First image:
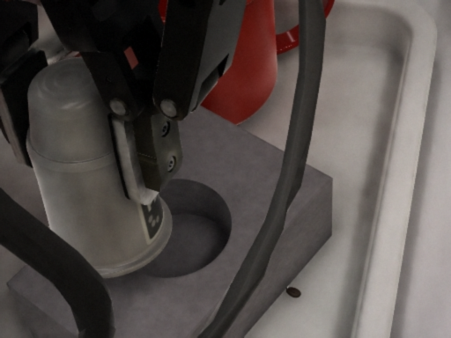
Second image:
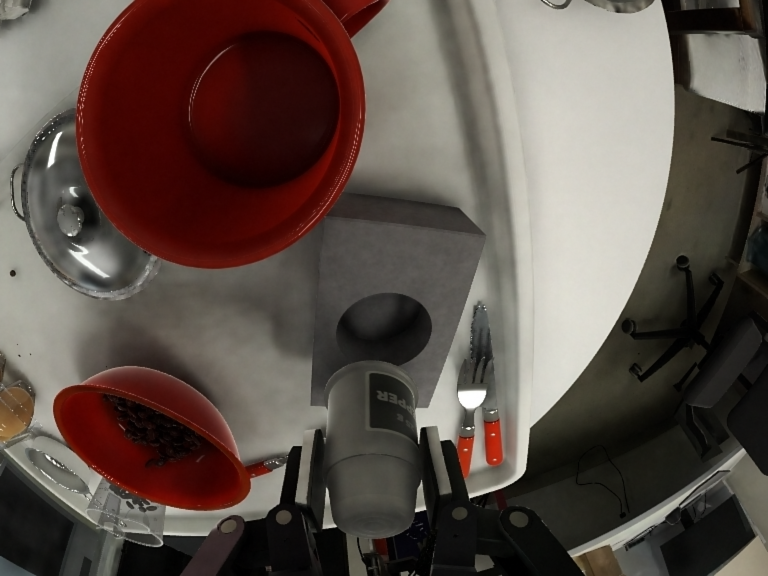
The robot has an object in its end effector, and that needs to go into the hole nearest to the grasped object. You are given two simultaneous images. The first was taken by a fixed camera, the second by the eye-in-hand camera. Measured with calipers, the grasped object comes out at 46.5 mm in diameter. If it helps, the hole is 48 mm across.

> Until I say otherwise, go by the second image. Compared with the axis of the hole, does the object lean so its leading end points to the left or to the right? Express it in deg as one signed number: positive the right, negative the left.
+4
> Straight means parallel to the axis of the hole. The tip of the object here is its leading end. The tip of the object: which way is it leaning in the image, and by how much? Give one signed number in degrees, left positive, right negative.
-4°
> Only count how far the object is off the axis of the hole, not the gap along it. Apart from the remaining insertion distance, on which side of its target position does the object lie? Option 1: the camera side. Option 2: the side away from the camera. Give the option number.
2
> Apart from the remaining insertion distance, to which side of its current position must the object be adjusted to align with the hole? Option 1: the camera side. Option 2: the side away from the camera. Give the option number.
1
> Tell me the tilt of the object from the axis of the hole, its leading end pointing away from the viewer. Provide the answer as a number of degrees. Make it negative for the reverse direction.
+7
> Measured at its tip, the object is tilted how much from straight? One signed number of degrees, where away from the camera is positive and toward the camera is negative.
+7°
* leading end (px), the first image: (110, 232)
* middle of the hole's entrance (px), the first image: (171, 226)
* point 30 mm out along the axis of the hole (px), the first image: (160, 179)
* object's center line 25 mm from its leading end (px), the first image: (97, 183)
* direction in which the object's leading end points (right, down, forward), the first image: [0.10, 0.74, 0.67]
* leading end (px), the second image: (371, 397)
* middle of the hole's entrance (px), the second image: (384, 334)
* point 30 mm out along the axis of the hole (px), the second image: (393, 376)
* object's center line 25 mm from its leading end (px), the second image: (371, 434)
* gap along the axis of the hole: 0.0199 m
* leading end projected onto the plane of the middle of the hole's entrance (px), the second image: (367, 369)
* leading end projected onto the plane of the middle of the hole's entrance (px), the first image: (119, 262)
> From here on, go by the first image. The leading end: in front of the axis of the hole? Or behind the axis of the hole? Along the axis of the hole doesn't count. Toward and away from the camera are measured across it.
in front
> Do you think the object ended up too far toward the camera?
Yes
